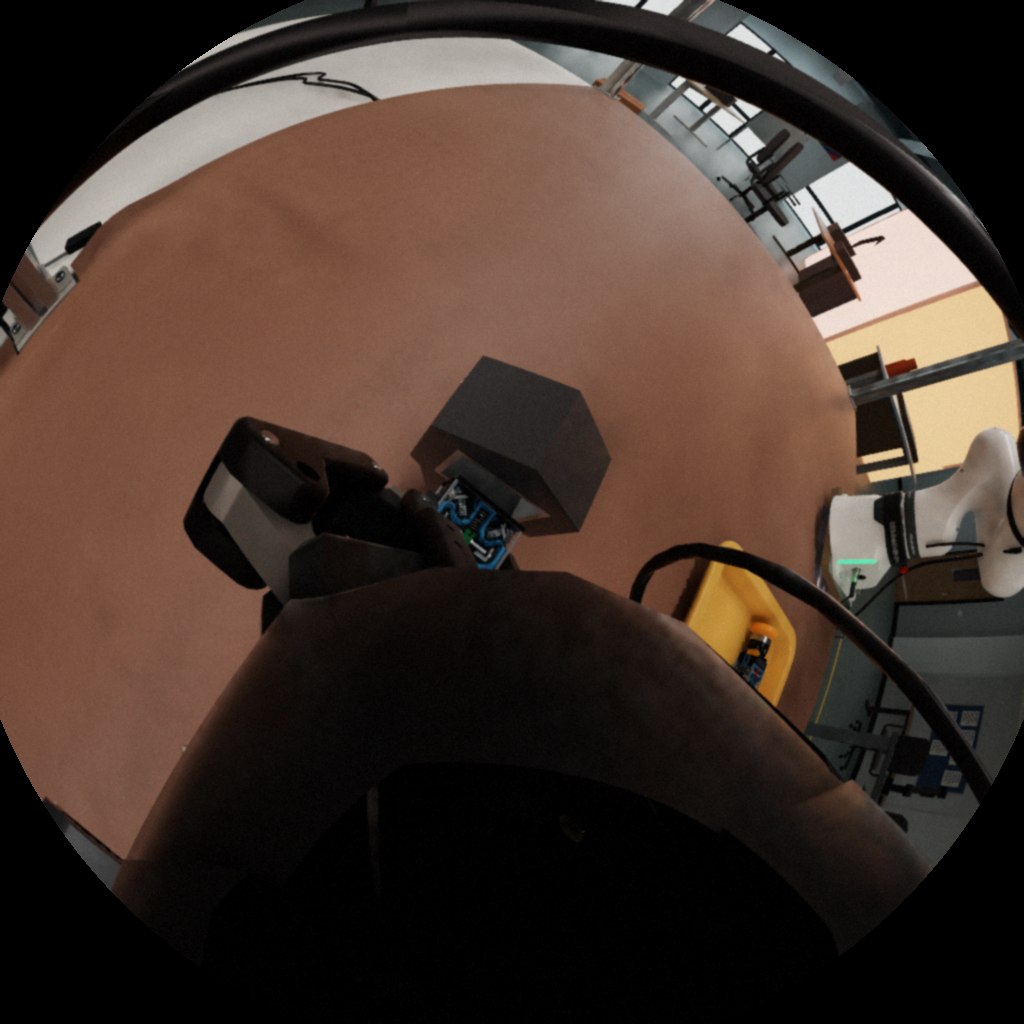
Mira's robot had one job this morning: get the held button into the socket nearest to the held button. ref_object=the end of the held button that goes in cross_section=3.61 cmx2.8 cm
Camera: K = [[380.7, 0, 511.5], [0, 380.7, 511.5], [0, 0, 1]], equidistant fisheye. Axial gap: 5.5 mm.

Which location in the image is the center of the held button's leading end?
[482, 504]

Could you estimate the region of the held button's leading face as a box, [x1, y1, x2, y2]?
[442, 474, 525, 528]

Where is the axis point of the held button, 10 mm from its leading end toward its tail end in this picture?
[469, 522]

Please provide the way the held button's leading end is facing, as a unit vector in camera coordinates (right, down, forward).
[0.54, -0.79, 0.28]

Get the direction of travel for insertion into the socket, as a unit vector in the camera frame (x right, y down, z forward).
[0.45, -0.83, 0.32]

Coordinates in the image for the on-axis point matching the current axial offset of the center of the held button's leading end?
[482, 501]

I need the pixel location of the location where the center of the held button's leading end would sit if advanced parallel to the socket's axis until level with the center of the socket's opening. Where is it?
[487, 493]

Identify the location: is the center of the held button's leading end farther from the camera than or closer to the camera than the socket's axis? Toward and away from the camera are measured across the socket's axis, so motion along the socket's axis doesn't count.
Farther

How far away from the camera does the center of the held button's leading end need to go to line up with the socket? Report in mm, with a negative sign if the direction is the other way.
-3.1

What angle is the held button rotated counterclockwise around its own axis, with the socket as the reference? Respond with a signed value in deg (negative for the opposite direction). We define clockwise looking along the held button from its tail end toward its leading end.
-1

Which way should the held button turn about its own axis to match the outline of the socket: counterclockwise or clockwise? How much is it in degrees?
1 deg counterclockwise

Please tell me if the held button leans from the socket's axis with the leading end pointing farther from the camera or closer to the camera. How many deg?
3 deg closer

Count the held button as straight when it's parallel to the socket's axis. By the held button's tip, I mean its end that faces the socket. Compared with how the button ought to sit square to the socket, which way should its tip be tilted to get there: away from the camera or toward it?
Away from the camera

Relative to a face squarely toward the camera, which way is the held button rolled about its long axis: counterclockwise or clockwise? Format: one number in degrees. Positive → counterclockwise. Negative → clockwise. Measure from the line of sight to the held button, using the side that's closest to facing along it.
-14

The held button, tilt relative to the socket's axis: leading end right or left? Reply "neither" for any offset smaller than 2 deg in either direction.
Right

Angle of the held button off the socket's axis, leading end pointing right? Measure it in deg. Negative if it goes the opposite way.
+5
